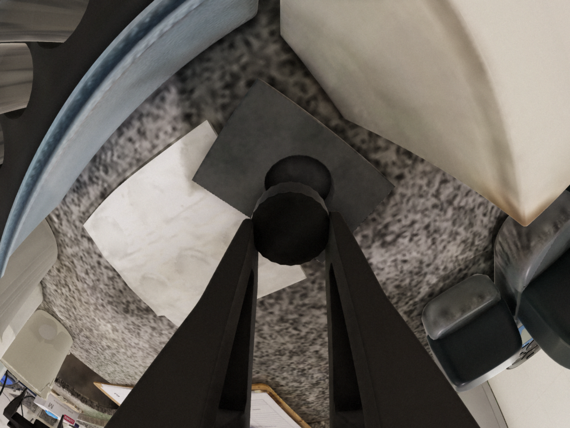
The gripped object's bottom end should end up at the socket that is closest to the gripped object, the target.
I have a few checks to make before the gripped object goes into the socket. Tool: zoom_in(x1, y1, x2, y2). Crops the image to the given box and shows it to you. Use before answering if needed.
zoom_in(180, 110, 360, 290)
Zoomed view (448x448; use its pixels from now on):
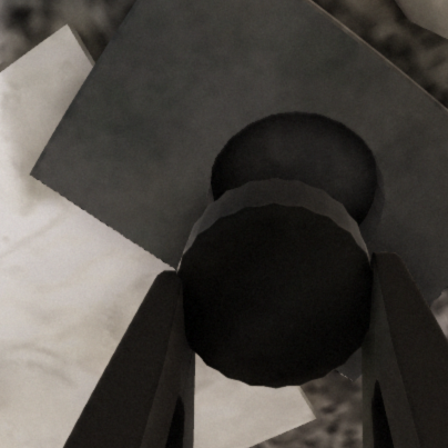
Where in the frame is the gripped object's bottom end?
(275, 263)
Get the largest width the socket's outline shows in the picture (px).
179 px
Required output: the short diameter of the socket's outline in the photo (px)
166 px
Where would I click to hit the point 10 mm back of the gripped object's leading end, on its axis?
(275, 295)
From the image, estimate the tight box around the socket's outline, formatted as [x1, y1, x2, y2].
[206, 111, 385, 278]
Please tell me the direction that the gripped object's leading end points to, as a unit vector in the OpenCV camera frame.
[0.02, -0.39, 0.92]
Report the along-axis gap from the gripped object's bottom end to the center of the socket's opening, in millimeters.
11 mm
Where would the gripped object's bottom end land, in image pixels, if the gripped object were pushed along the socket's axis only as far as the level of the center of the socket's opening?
(275, 231)
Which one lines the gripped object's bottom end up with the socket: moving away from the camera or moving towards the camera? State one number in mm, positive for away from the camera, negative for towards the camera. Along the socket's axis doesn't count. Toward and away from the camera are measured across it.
-5
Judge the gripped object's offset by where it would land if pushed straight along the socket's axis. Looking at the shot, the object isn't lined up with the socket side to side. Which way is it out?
Left
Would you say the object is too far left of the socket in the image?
Yes
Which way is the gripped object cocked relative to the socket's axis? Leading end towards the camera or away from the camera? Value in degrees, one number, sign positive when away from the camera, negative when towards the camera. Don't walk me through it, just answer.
3.7
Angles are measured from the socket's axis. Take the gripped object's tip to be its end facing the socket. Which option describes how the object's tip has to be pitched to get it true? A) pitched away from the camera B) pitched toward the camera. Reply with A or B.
B
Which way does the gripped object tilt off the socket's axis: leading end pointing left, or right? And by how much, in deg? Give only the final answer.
right, 0.2°
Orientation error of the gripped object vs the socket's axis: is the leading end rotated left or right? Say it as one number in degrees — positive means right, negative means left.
0.2
